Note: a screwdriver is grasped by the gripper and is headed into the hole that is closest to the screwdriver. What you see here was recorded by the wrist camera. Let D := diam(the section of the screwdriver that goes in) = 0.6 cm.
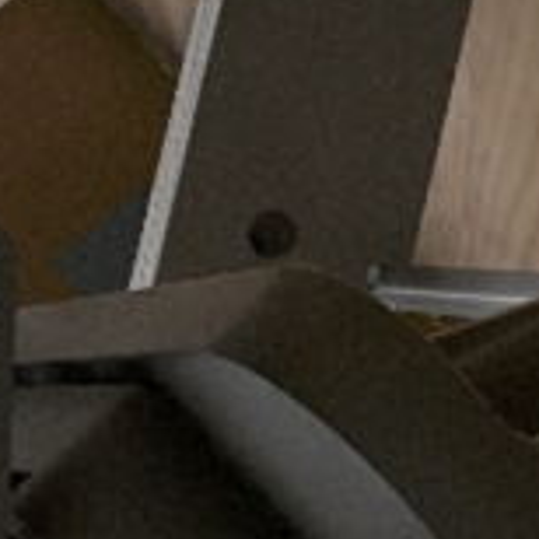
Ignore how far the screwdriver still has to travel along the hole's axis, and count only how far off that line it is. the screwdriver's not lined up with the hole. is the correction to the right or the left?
to the left
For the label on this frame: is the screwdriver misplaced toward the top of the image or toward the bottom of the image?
Bottom
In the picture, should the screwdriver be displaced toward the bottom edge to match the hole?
No
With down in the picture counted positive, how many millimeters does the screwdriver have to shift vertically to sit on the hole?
-7 mm
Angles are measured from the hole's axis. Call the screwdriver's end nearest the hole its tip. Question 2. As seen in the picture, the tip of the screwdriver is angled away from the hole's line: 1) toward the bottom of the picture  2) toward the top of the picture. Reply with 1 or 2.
2
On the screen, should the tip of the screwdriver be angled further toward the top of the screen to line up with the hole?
No
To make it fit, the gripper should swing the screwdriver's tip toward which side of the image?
Right
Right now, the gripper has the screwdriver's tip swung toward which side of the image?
Left
